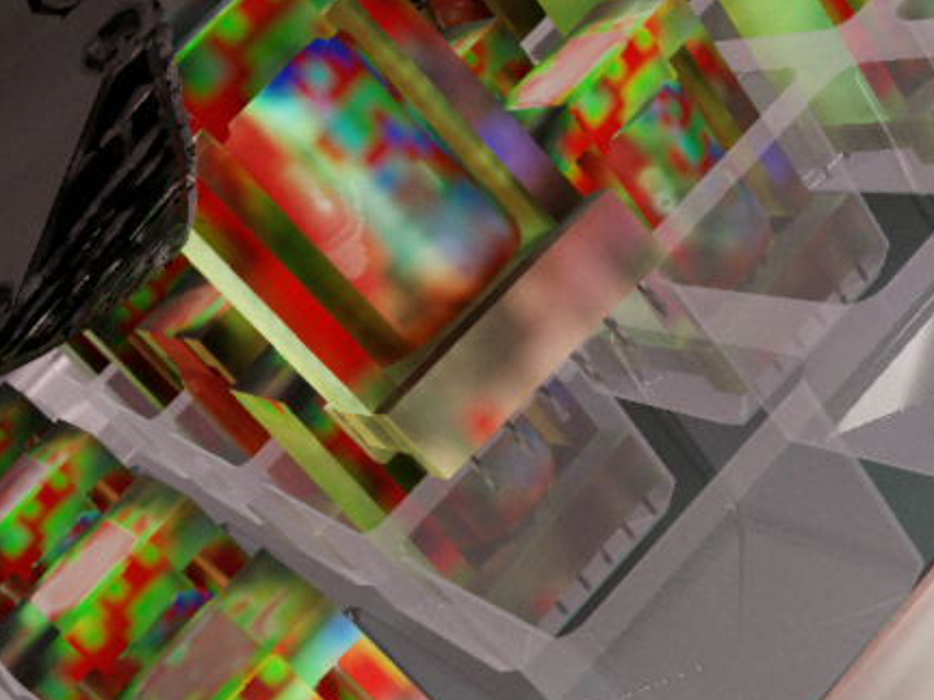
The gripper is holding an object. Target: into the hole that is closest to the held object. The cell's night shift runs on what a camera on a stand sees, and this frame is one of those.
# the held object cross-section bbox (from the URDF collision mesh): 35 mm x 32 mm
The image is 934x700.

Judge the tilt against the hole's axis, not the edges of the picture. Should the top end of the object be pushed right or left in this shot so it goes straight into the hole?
Right.
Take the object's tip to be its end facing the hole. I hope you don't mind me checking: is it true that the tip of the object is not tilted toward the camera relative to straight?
No
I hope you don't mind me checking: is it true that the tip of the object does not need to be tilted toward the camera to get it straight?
Yes
